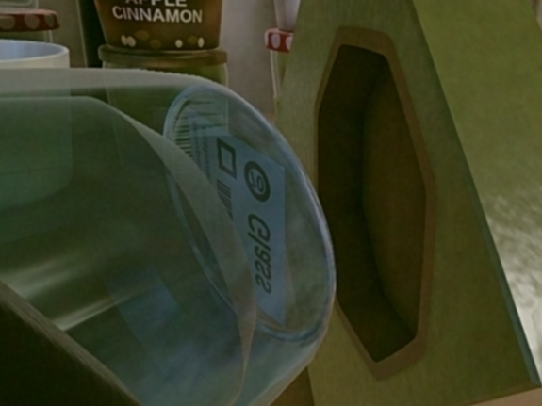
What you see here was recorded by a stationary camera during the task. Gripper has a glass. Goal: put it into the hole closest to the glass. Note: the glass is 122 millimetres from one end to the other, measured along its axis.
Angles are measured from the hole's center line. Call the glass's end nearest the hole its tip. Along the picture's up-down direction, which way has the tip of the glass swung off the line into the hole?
Upward
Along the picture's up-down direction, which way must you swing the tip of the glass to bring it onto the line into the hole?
Downward
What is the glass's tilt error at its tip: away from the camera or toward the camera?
The tip is off by 22° away from the camera.
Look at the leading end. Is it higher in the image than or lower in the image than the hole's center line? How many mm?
0.4 mm lower
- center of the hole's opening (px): (357, 203)
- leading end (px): (243, 216)
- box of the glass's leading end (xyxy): [167, 79, 338, 338]
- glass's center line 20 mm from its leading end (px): (127, 267)
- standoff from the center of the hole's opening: 20.6 mm
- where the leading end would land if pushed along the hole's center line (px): (356, 205)
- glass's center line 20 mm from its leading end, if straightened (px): (111, 230)
